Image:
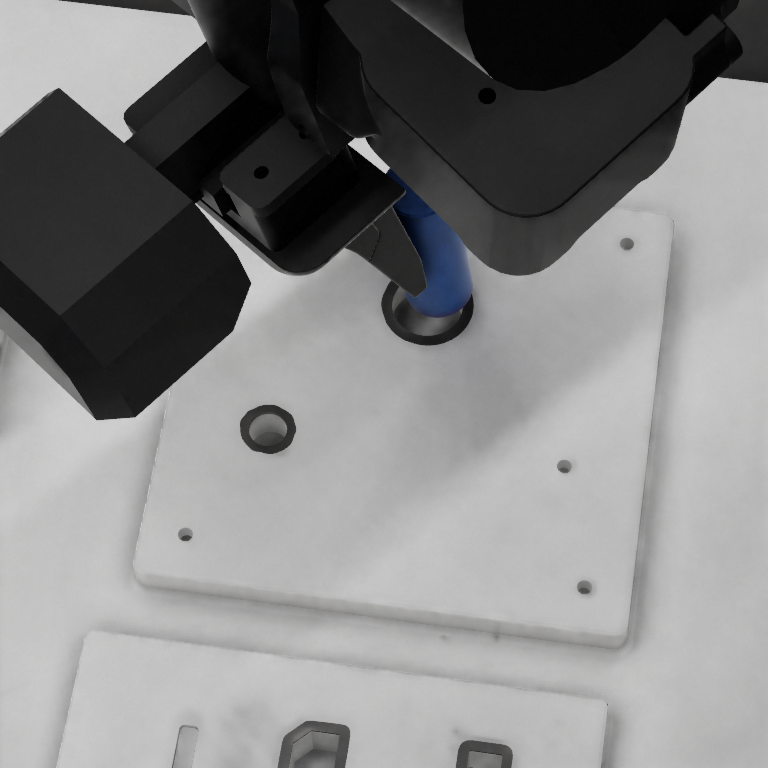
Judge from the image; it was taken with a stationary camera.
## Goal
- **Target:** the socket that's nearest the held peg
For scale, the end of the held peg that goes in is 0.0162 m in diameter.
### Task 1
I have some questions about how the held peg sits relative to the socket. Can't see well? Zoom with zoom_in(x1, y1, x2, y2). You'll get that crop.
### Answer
zoom_in(280, 120, 560, 400)
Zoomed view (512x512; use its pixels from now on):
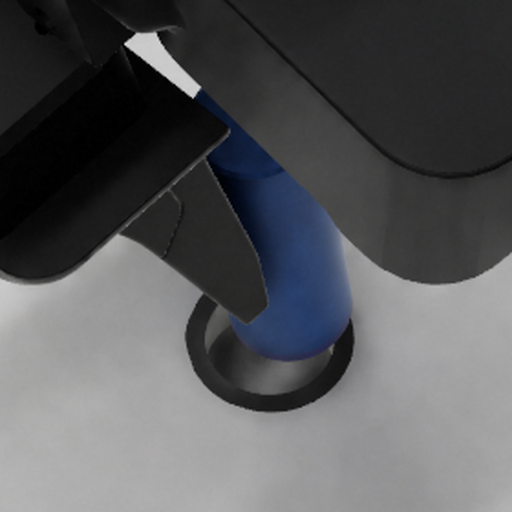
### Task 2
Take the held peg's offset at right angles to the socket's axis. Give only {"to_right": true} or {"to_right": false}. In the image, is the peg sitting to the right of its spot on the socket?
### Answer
{"to_right": true}
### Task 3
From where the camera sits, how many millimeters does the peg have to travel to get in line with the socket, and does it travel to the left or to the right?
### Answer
2.7 mm, to the left
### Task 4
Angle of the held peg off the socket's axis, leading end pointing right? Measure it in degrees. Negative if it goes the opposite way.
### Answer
6
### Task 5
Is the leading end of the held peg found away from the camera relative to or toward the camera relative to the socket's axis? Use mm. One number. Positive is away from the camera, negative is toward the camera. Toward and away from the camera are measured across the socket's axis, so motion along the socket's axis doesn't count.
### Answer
3.4
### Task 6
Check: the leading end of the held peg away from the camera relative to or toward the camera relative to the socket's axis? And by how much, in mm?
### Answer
Away, 3.4 mm
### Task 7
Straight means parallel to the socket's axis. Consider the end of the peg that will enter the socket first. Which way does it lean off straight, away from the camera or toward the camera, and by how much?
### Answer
Away from the camera, 4°
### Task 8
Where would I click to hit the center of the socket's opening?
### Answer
[269, 338]
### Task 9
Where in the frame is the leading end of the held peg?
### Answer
[291, 307]
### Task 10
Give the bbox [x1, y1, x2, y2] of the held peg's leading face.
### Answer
[229, 251, 352, 363]
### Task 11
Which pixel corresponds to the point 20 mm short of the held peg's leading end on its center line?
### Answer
[275, 236]
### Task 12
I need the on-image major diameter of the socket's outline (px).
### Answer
130 px
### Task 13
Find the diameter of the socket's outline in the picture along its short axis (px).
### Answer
112 px
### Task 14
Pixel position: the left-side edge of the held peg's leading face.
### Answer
[229, 309]
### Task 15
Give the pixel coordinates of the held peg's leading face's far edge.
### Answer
[291, 251]
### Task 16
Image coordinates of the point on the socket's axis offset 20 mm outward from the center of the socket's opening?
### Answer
[270, 258]
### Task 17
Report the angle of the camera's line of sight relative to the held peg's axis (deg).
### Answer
27°
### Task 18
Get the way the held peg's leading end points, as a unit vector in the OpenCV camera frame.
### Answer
[0.12, 0.41, 0.90]
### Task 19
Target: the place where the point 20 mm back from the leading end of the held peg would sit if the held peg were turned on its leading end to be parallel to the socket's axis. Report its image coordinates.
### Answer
[292, 226]
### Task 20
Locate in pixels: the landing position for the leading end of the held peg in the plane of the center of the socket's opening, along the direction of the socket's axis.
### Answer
[291, 315]
